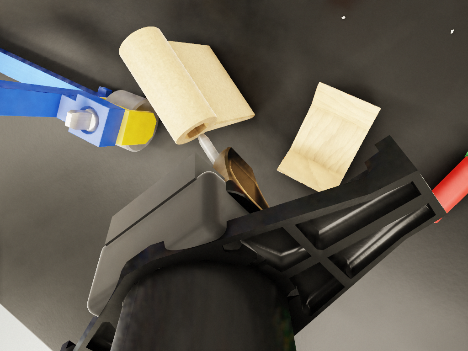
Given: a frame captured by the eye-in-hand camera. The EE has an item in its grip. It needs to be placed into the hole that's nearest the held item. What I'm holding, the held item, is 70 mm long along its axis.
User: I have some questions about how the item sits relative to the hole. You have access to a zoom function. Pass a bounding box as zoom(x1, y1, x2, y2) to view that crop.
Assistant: zoom(160, 100, 260, 200)
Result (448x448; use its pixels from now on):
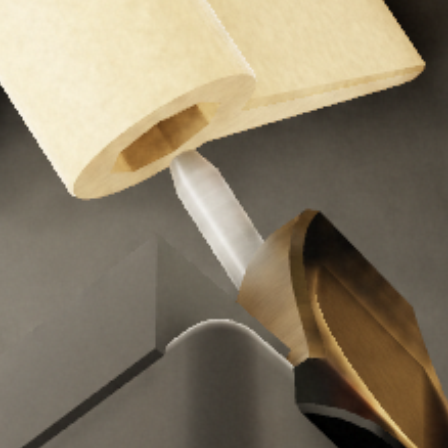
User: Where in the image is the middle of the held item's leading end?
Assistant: (181, 156)
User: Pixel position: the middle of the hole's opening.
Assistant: (165, 137)
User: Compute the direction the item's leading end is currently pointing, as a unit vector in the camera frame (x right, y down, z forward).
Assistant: [-0.54, -0.84, 0.11]
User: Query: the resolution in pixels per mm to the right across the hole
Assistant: 8.0
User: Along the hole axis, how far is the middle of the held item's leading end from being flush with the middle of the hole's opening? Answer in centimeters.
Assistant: 0.2 cm
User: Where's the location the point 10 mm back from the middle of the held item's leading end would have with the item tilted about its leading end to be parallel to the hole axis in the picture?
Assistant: (223, 221)
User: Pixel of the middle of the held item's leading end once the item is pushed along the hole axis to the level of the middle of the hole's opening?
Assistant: (171, 141)
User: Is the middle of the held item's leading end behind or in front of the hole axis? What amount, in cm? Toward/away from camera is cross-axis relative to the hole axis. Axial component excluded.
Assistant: 0.3 cm behind
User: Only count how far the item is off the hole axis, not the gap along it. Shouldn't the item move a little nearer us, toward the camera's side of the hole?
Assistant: Yes
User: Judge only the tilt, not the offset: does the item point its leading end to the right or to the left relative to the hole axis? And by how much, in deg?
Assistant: 0°
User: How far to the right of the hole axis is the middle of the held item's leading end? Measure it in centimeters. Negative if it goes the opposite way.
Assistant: 0.0
